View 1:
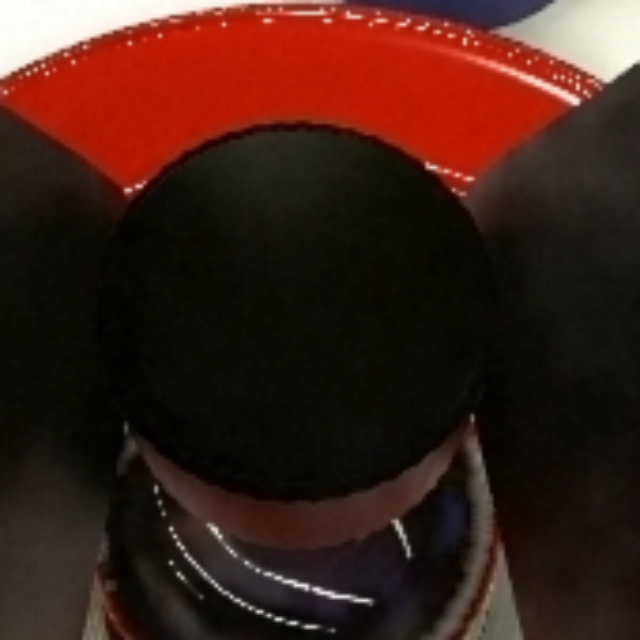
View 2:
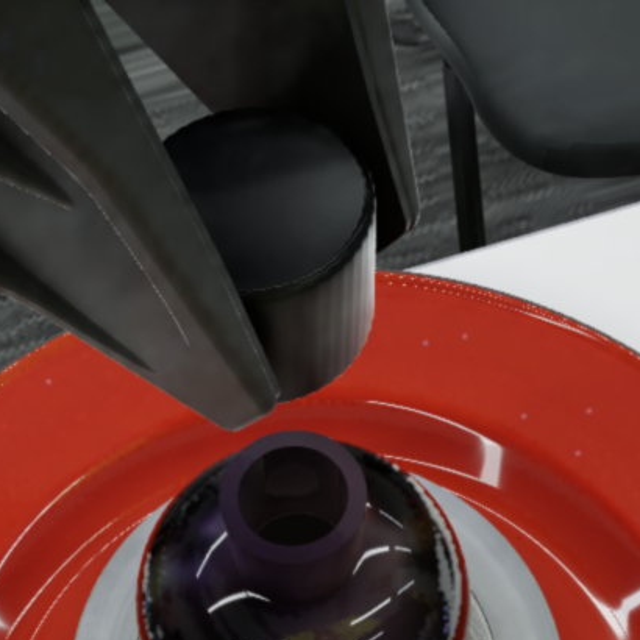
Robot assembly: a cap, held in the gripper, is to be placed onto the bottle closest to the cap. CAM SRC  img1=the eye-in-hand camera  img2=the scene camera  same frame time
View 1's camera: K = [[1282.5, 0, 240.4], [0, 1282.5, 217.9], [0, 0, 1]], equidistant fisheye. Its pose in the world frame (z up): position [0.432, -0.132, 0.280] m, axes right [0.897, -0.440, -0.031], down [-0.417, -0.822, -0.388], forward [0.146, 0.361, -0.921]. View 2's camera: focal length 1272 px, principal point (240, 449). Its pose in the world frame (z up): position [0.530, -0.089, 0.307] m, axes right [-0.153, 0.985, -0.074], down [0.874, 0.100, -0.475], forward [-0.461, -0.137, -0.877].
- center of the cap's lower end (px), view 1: (298, 381)
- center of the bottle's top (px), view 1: (296, 466)
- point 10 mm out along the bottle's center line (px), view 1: (297, 447)
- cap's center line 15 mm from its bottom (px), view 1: (298, 320)
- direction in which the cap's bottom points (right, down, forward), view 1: [0.04, 0.39, 0.92]
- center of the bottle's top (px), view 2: (292, 494)
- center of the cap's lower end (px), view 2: (260, 310)
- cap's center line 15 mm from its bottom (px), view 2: (253, 230)
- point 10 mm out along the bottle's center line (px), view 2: (289, 463)
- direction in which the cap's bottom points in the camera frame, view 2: [0.06, 0.48, 0.87]
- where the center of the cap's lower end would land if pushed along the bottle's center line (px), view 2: (278, 484)
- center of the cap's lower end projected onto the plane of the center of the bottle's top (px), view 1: (293, 490)
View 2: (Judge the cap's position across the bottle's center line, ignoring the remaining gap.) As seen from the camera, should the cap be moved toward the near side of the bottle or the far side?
near
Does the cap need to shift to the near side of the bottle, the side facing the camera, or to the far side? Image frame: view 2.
near
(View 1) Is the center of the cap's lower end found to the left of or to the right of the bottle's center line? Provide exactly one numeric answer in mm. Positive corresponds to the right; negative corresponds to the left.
-0.3
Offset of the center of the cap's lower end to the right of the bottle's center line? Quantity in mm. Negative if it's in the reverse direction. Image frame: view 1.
-0.3
